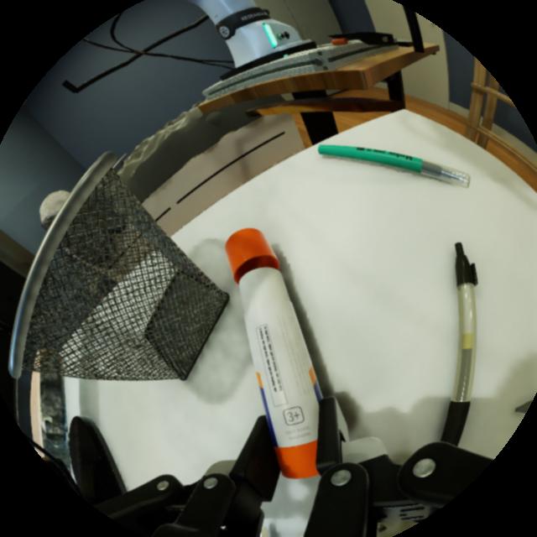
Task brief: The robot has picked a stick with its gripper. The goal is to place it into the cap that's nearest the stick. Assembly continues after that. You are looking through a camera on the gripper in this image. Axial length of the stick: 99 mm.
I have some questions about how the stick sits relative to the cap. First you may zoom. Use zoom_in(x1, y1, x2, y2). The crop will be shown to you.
zoom_in(120, 230, 390, 500)
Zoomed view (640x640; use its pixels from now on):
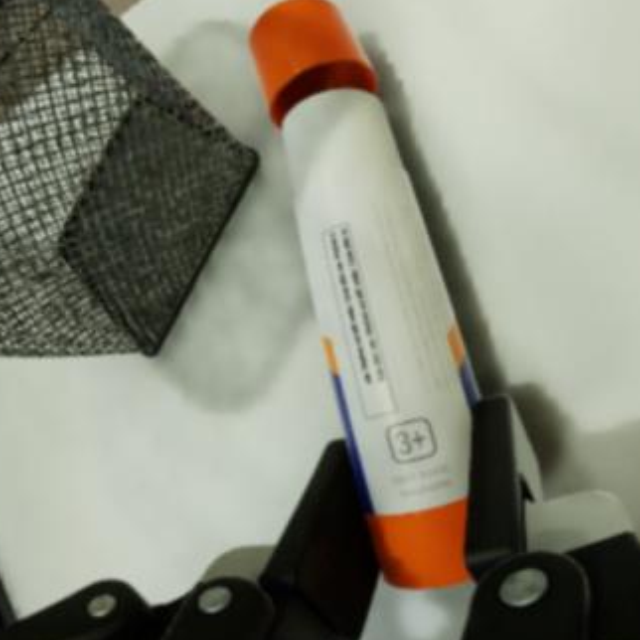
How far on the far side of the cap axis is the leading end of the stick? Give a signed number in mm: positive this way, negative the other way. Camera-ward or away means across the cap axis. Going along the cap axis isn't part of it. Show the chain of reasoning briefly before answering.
Leading end at [333, 122], cap at [324, 100]
Gap along the axis ≈ 4.8 mm
Pushed straight in, it lands at [327, 107]
Its miss has a component of 7.0 px further from the camera
Scale that way ≈ 2.44 px/mm
Offset = 7.0 / 2.44 = 2.9 mm
Answer: 2.9
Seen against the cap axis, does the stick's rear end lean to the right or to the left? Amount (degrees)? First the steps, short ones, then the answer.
Leading end at [333, 122]
50 mm back along its center line: [388, 329]
If it were straight, that would be at [419, 318]
The difference has a component of 32.8 px to the left
At about 5.2 px/mm, that's 32.8 / 5.2 = 6.3 mm
Its rear end leans asin(6.3 / 50) = 7° that way, so its leading end points to the right
Answer: 7° left
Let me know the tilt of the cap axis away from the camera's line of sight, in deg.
53
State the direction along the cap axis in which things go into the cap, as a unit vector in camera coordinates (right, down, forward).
[-0.35, -0.73, 0.59]
